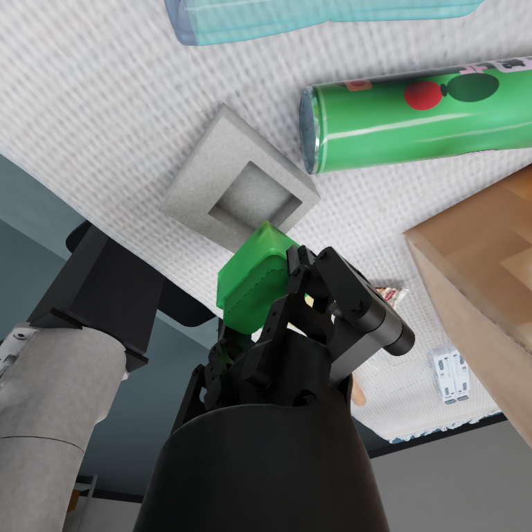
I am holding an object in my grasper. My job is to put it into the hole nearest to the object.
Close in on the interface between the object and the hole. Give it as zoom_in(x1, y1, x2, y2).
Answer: zoom_in(170, 80, 420, 330)
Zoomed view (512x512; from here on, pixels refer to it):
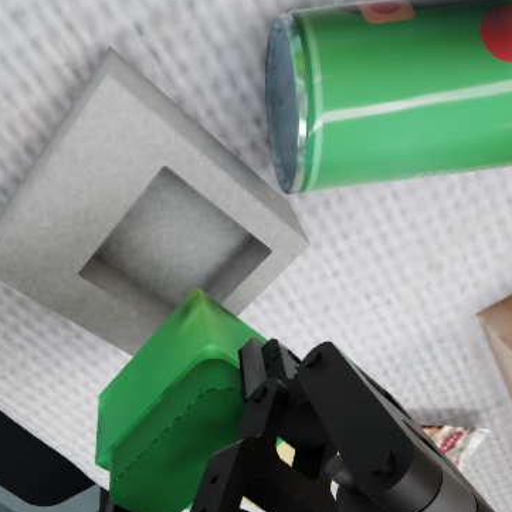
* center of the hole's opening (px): (175, 262)
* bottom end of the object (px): (204, 383)
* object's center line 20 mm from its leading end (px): (210, 413)
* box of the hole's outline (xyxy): [77, 164, 273, 341]
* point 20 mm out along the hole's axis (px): (178, 286)
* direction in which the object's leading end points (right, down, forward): [-0.11, -0.57, 0.82]
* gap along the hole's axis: 55 mm
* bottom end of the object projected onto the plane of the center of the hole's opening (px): (192, 308)
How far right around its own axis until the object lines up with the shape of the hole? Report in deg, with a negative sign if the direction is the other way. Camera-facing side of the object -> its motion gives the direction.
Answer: -1
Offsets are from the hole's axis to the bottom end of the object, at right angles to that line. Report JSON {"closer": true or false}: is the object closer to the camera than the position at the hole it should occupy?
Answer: {"closer": false}
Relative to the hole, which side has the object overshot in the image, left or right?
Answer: Right
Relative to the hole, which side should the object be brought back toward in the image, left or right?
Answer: Left
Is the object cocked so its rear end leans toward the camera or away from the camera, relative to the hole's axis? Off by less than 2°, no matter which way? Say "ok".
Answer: toward
